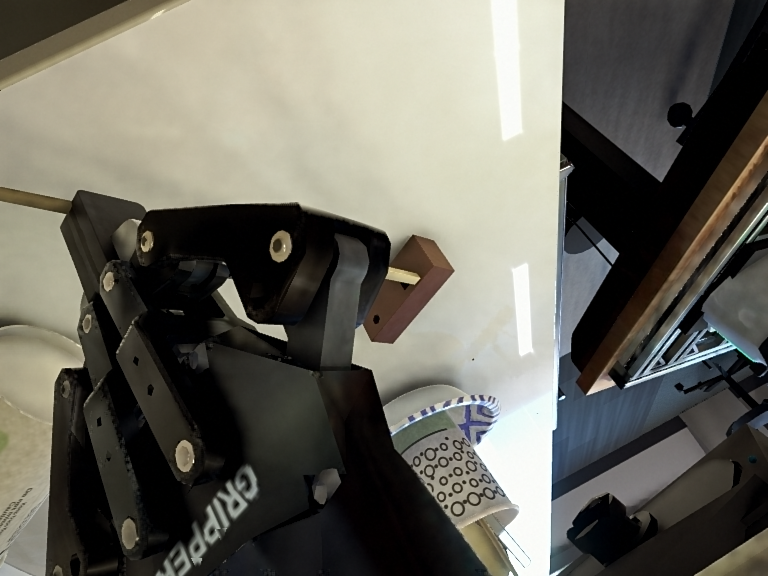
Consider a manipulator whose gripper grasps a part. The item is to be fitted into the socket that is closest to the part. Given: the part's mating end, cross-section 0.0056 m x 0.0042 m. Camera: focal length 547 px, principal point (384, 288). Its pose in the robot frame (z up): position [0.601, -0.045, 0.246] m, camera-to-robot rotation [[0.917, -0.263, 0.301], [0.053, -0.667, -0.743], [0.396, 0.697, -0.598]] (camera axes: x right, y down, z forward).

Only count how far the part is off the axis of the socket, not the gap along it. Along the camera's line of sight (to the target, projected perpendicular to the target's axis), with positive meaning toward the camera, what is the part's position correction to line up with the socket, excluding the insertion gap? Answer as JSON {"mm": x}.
{"mm": -9.0}
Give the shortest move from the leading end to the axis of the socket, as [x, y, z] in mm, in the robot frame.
[-4.2, -6.5, -5.6]
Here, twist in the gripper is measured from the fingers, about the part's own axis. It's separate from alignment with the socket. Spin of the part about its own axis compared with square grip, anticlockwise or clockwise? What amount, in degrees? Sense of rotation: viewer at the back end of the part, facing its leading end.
Hard to tell from this view: probably between 15.0 degrees clockwise and 21.0 degrees anticlockwise. I'd look again from closer, or from another side.
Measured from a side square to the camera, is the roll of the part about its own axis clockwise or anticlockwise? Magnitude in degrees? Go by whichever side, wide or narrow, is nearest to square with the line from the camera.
Can't tell exactly from this view: probably between 39.0 degrees clockwise and 3.0 degrees clockwise. A closer look or another angle would help.
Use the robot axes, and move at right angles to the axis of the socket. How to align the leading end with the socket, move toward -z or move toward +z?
-z
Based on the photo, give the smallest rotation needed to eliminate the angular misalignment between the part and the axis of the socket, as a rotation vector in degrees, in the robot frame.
[-5, -8, 6]
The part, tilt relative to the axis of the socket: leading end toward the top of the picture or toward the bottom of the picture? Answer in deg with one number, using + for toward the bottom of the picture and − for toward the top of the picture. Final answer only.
-0.5
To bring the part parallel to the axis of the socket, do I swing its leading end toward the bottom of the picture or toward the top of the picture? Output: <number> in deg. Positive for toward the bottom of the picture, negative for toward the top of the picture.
0.5
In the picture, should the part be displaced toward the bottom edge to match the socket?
Yes
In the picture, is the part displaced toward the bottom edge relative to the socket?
No
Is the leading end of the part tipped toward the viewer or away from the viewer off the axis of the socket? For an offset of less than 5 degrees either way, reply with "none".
away
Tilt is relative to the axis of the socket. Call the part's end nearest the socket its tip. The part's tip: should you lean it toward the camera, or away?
toward
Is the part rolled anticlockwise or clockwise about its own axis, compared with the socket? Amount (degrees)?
Can't tell exactly from this view: probably between 10.0 degrees clockwise and 27.0 degrees anticlockwise. A closer look or another angle would help.
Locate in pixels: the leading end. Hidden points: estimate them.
(415, 278)
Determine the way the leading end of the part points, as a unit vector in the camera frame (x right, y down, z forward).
[0.60, 0.10, 0.80]
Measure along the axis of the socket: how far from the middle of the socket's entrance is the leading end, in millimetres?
1.8 mm
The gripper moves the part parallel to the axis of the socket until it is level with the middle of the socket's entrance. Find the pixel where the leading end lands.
(417, 279)
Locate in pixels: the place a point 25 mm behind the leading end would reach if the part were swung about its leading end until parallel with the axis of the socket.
(383, 271)
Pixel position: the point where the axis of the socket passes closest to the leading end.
(404, 281)
